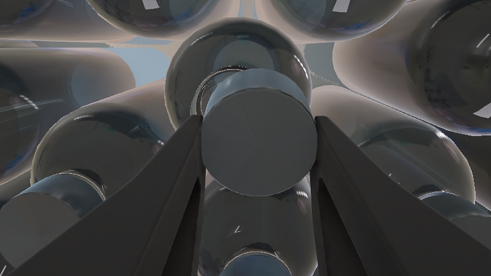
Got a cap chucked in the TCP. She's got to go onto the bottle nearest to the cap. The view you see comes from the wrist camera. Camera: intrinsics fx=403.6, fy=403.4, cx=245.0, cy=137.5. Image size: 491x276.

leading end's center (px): (257, 119)
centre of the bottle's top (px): (232, 115)
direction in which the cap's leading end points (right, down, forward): [0.01, -0.41, 0.91]
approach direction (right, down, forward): [0.01, -0.22, 0.98]
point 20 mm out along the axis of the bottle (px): (229, 129)
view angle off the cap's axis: 22 degrees

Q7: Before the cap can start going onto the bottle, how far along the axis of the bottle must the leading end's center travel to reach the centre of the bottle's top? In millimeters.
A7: Unclear from nearly end-on: probably 4 to 17 mm. A look from the side would help.
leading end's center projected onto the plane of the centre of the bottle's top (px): (257, 115)
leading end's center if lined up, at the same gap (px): (231, 119)

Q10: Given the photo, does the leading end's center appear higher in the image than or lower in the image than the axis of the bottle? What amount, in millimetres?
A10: higher, 0.1 mm

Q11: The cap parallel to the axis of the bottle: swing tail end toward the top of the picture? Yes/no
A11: yes

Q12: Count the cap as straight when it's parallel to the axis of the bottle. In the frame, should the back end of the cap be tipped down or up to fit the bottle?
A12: up

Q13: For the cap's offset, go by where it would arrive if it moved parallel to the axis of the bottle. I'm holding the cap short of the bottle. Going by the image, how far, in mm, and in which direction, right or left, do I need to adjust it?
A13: 6.9 mm, left

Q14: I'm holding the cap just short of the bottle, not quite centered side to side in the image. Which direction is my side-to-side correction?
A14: Leftward.
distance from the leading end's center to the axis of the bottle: 6.9 mm
